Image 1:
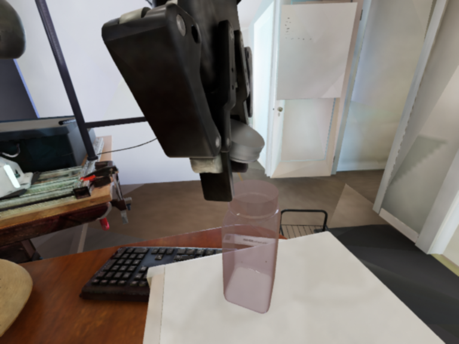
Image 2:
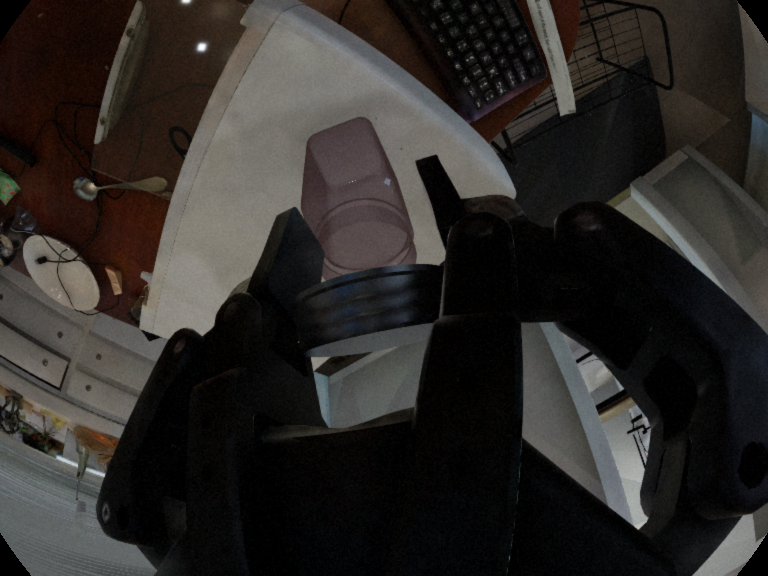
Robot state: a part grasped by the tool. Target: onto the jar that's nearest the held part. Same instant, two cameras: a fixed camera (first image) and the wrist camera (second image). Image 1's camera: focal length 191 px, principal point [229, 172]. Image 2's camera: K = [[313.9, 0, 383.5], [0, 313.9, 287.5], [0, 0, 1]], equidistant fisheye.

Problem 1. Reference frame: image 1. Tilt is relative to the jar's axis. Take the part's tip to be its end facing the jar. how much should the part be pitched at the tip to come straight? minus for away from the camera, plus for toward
+11°
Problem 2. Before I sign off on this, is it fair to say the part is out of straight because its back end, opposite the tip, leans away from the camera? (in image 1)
No
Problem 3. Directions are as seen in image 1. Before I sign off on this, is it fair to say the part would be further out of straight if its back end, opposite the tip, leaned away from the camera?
No
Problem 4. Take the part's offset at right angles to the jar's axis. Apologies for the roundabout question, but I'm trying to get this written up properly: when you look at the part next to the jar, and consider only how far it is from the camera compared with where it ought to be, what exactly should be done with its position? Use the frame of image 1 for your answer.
Move it closer to the camera
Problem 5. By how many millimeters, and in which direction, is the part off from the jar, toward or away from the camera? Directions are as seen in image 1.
10.0 mm away from the camera
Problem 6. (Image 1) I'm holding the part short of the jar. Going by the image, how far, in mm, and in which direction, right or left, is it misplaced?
15.8 mm, left
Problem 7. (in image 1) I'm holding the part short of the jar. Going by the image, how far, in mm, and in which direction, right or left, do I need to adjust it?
15.8 mm, right
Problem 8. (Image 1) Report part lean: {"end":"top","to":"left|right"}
{"end":"top","to":"right"}
